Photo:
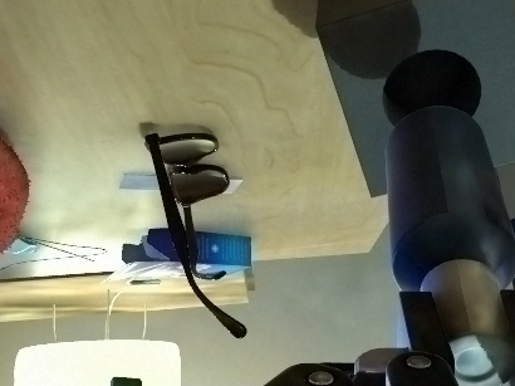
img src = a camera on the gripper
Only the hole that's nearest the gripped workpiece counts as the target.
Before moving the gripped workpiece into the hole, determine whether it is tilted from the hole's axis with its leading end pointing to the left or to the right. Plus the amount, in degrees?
Right, 1°
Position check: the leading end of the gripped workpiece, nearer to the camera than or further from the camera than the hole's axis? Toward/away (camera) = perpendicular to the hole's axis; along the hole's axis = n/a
Further
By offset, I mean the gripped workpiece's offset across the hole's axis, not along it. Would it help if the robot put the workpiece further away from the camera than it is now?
No
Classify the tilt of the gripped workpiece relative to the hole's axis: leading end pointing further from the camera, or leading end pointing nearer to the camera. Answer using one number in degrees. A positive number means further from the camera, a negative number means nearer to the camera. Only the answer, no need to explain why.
-1
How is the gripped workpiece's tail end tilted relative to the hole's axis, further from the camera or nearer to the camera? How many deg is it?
Further, 1°
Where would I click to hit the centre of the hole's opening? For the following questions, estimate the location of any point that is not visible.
[431, 95]
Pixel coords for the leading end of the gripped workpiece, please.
[434, 147]
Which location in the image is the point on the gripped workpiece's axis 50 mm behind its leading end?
[451, 227]
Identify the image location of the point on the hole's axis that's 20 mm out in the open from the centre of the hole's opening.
[437, 117]
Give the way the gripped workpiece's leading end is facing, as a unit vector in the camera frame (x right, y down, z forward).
[0.05, -0.55, 0.83]
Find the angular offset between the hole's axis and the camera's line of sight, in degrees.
25°
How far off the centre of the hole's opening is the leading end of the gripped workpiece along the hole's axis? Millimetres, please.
31.4 mm
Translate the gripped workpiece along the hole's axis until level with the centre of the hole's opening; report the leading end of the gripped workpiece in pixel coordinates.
[425, 110]
